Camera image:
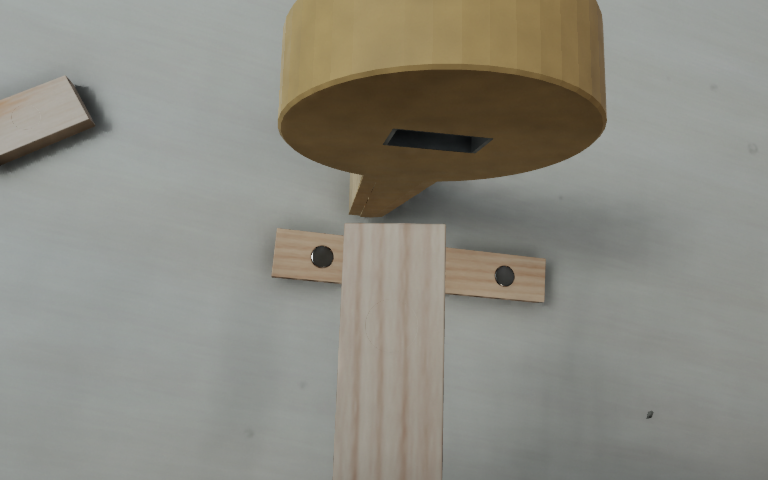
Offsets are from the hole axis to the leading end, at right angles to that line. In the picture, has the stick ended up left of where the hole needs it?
Yes

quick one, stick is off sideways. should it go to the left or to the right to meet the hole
to the right

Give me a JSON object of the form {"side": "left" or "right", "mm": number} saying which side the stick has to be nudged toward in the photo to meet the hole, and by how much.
{"side": "right", "mm": 7.6}

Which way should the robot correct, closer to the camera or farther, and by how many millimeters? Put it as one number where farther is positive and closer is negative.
+18.6 mm

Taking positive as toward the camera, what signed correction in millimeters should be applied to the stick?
-18.6 mm

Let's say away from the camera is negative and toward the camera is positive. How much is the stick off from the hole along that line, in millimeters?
+18.6 mm
